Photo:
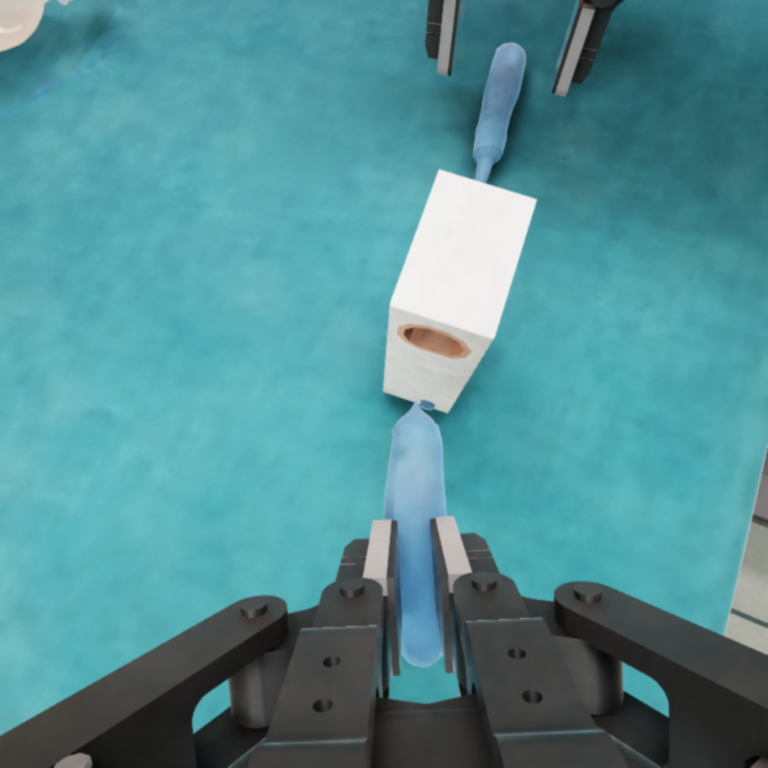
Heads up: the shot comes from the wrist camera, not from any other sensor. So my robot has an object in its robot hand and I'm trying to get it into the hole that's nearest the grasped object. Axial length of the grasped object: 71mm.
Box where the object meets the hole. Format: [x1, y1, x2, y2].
[140, 180, 560, 600]
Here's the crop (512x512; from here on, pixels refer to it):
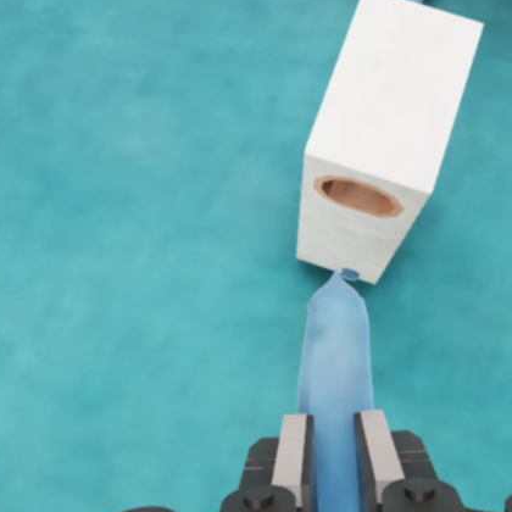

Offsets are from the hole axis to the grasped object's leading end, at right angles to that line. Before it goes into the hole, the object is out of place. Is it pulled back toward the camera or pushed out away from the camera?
Pushed out

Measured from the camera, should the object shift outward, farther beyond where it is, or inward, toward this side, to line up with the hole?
Inward

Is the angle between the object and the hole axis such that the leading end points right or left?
Left
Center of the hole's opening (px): (357, 197)
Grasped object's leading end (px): (336, 267)
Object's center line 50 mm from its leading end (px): (333, 487)
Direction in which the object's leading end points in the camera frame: [0.03, -0.96, 0.26]
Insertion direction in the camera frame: [0.32, -0.91, 0.26]
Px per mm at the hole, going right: 4.3
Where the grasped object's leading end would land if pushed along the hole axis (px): (356, 208)
